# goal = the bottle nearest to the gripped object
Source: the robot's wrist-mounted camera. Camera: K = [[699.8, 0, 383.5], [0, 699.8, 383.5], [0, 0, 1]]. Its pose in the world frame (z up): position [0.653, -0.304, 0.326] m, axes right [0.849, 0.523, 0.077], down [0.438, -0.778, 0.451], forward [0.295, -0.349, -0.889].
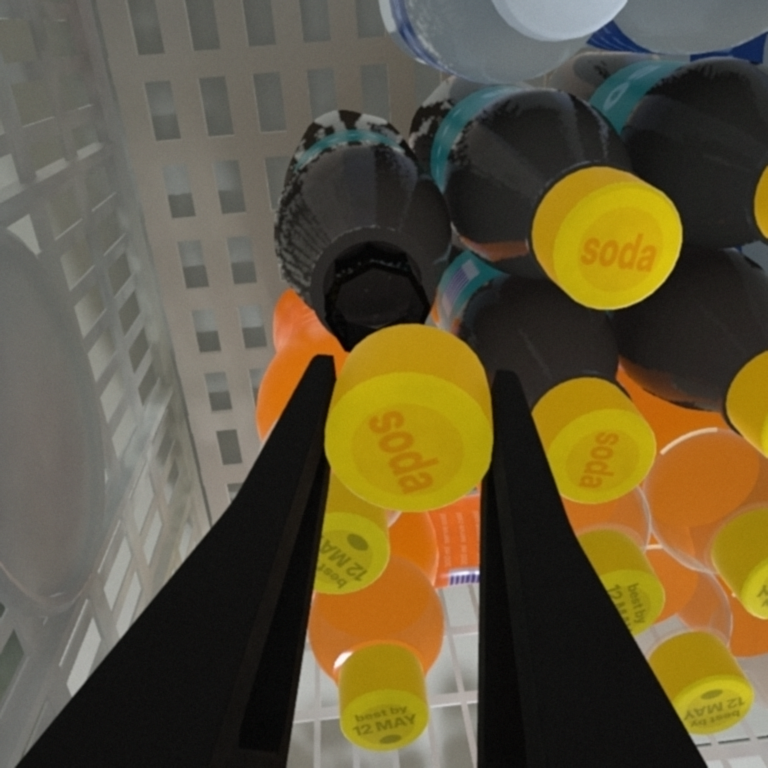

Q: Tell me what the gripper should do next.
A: Tilt the gripped object's back end 9° right, pivoting on its leading end. Move the gripped object 3 mm left and 6 mm toward the camera. Then push it straight on.
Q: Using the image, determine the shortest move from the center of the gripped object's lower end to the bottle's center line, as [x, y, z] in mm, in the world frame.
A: [-6.3, 1.8, 0.0]
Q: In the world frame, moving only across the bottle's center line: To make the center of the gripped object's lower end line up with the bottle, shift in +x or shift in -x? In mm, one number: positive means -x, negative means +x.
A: 6
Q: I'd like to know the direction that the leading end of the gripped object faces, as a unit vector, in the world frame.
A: [0.11, 0.12, -0.99]
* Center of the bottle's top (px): [377, 313]
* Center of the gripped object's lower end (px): [412, 392]
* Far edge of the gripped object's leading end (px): [425, 453]
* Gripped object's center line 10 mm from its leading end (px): [410, 421]
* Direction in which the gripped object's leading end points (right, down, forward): [0.08, -0.49, 0.87]
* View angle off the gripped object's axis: 30°
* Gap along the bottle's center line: 28 mm
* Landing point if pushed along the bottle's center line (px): [398, 333]
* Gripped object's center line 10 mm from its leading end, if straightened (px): [419, 418]
